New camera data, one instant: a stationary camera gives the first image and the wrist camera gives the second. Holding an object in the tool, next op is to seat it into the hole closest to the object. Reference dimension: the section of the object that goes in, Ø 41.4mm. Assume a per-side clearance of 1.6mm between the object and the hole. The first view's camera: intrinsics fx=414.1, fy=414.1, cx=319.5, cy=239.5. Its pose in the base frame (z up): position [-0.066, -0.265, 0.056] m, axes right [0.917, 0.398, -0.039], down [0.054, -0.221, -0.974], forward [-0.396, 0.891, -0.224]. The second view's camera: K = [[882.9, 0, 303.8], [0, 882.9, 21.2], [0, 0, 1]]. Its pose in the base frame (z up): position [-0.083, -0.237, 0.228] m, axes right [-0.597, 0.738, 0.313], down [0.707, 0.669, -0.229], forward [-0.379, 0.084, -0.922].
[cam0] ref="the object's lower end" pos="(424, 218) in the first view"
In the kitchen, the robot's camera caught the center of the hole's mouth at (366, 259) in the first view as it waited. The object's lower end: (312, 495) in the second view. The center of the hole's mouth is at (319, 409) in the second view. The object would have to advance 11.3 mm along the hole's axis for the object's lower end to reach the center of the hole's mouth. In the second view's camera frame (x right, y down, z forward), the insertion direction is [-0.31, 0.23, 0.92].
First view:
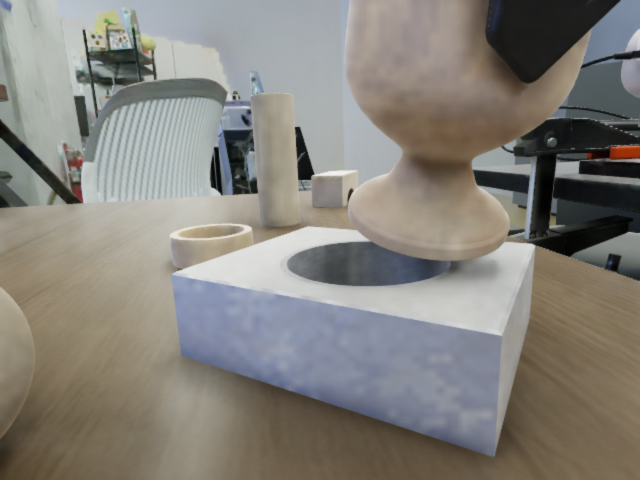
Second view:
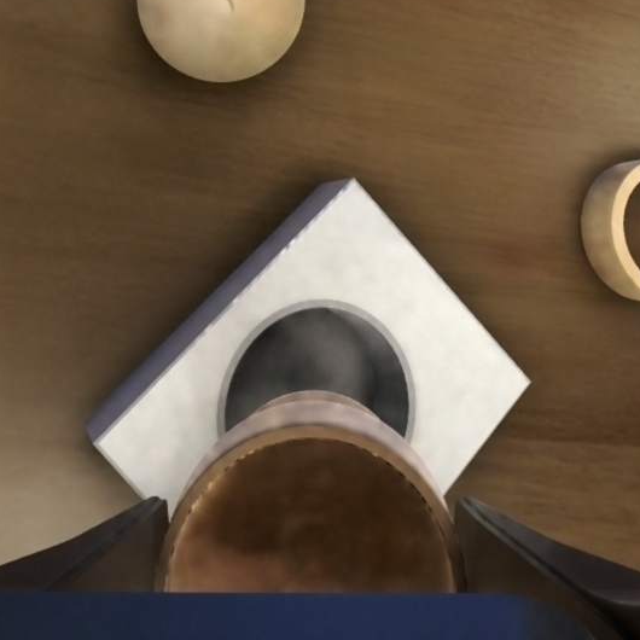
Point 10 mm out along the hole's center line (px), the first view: (366, 224)
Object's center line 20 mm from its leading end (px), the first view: (438, 145)
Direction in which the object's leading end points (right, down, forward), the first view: [-0.03, 0.85, 0.52]
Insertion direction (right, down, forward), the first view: [0.04, 0.97, 0.22]
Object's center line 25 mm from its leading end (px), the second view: (311, 530)
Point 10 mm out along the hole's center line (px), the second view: (335, 417)
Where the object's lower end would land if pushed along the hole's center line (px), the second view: (296, 481)
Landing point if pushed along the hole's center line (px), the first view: (424, 259)

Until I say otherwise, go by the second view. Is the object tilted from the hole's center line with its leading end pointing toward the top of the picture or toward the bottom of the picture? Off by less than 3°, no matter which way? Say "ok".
ok

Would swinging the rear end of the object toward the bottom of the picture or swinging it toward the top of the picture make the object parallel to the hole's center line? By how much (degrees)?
Down, 1.1°

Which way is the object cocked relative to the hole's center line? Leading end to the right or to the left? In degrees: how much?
Right, 19.1°

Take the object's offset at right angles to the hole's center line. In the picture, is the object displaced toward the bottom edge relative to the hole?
Yes

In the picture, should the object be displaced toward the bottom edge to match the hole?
No

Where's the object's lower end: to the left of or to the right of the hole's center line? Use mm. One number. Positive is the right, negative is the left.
-6

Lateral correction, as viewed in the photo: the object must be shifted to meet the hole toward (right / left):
Right
